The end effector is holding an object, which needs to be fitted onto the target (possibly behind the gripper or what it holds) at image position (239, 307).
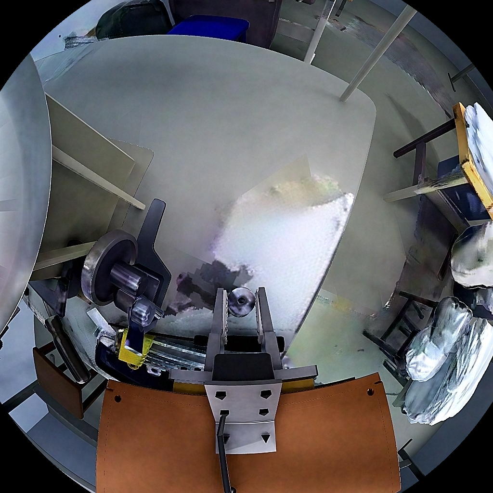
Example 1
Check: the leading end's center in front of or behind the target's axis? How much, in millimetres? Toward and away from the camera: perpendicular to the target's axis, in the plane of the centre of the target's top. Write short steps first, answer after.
Leading end at (241, 300), target at (239, 307)
Gap along the axis ≈ 23.2 mm
Pushed straight on, it lands at (241, 293)
Its miss has a component of 14.0 px toward the viewer
Scale that way ≈ 1.0 px/mm
Offset = 14.0 / 1.0 = 14.0 mm
Answer: 14.0 mm in front
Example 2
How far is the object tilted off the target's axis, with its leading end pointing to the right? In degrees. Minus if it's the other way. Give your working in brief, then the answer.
Leading end at (241, 300)
10 mm back along its center line: (241, 301)
If it were straight, that would be at (241, 303)
The difference has a component of 0.0 px to the left
At about 1.29 px/mm, that's 0.0 / 1.29 = 0.0 mm
Its rear end leans asin(0.0 / 10) = 0° that way
Answer: 0
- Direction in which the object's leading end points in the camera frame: [-0.03, 0.14, 0.99]
